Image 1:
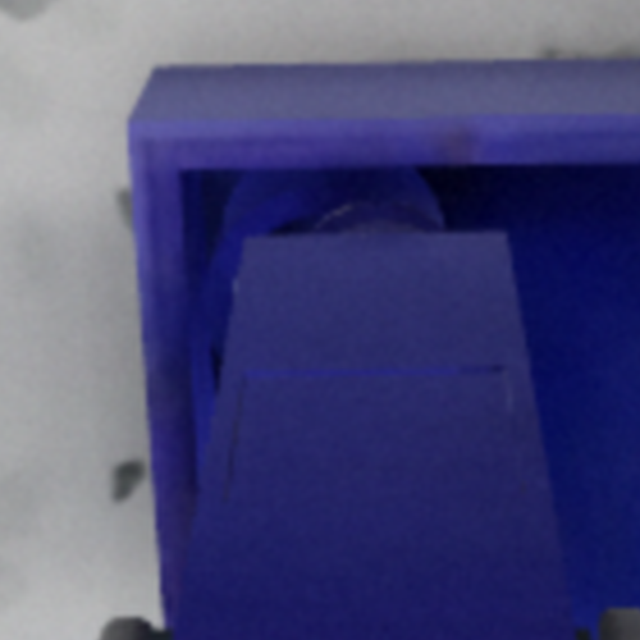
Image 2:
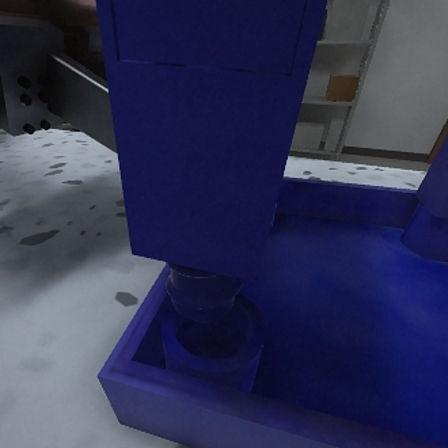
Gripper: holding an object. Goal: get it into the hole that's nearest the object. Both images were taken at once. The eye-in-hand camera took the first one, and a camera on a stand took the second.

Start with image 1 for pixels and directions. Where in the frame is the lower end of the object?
(378, 272)
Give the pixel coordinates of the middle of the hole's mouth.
(327, 305)
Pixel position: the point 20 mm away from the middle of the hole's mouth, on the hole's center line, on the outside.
(322, 361)
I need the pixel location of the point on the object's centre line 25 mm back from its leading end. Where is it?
(378, 351)
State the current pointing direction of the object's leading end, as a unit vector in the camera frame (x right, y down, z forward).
[0.01, -0.44, 0.90]
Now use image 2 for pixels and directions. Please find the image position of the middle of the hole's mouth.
(213, 322)
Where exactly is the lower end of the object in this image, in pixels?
(202, 298)
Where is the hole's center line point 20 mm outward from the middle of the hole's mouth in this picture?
(215, 275)
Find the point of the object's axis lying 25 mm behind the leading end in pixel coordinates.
(207, 235)
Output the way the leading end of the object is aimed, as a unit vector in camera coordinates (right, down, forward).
[-0.06, 0.79, 0.62]
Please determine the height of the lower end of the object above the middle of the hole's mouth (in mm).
2.4
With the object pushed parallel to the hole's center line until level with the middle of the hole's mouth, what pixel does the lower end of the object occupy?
(202, 303)
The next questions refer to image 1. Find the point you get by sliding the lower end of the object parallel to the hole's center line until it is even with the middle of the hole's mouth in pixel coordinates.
(379, 266)
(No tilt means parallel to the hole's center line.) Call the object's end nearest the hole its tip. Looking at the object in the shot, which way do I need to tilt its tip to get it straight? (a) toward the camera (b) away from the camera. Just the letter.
b
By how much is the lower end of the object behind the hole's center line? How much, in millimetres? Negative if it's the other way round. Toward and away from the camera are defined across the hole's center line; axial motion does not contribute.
-5.9
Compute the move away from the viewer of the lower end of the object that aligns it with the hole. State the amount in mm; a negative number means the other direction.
5.9
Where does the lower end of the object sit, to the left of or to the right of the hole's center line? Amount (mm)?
6.5 mm right
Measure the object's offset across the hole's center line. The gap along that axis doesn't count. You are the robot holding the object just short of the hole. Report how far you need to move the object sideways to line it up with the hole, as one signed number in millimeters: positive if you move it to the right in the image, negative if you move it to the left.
-6.5 mm
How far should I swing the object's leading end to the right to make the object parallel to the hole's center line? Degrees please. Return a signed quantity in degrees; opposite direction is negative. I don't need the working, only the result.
1
